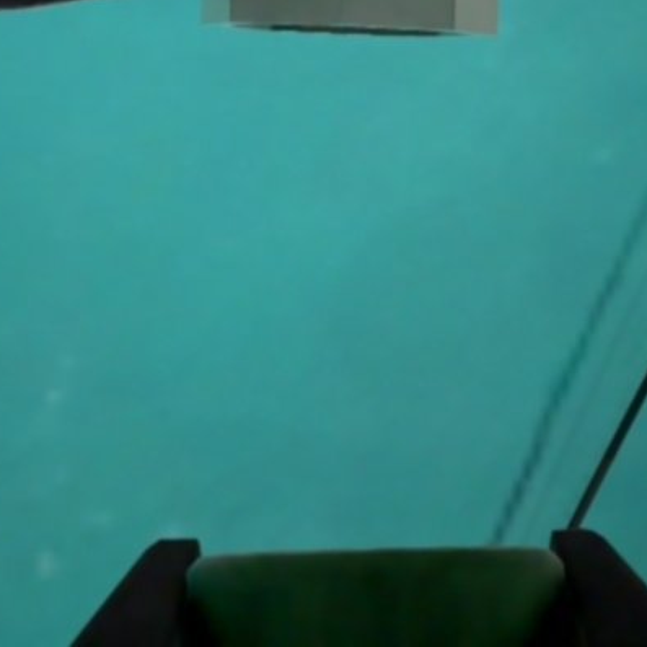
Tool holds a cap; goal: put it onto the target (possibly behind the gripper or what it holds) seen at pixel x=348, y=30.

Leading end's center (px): (374, 550)
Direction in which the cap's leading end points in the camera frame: [-0.02, -0.95, 0.30]
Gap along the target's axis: 31.2 mm
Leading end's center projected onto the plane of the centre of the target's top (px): (394, 32)
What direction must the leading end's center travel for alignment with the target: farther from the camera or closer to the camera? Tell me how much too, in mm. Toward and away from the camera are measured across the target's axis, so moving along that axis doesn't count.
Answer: Hard to tell from this view: somewhere between 5.0 mm closer and 7.0 mm farther. A closer look or another angle would help.
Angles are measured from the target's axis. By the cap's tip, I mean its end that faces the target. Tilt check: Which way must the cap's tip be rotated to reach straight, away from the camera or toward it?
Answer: The tip must be rotated 15° toward the camera.
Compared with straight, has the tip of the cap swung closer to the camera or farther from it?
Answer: farther
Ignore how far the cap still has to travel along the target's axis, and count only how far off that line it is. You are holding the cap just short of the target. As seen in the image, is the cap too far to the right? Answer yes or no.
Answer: Yes
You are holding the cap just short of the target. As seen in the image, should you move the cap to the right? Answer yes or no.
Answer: No
